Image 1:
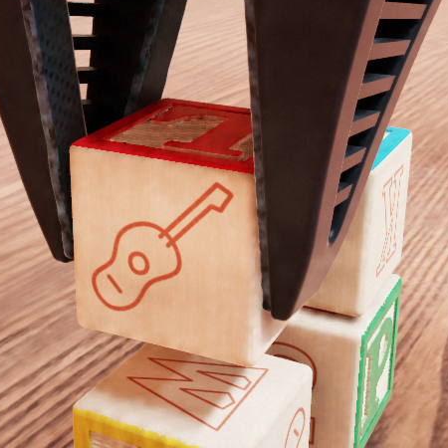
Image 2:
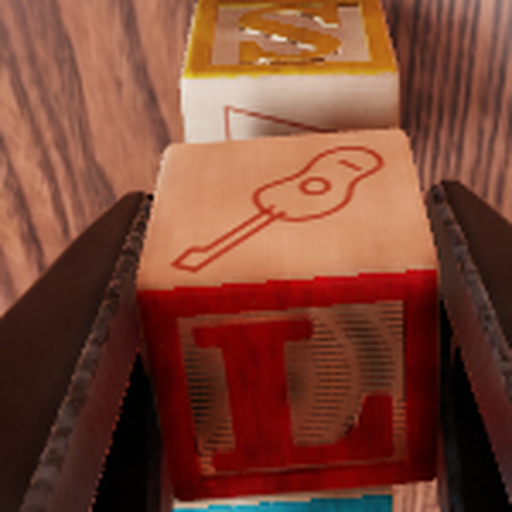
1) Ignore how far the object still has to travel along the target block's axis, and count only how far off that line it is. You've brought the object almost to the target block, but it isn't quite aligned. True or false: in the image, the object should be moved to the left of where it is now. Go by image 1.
True
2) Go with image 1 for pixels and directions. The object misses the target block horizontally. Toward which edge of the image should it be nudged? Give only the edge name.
left
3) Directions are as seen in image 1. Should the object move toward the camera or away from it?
toward
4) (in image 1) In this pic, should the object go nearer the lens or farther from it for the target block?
Nearer
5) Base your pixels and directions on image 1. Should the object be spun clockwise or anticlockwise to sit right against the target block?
clockwise
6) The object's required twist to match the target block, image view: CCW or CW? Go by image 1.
CW
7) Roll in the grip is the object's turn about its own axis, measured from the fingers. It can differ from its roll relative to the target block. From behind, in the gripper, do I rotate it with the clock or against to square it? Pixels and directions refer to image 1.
with
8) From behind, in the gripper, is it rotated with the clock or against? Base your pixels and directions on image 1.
against
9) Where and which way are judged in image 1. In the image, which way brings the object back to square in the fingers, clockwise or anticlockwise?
clockwise
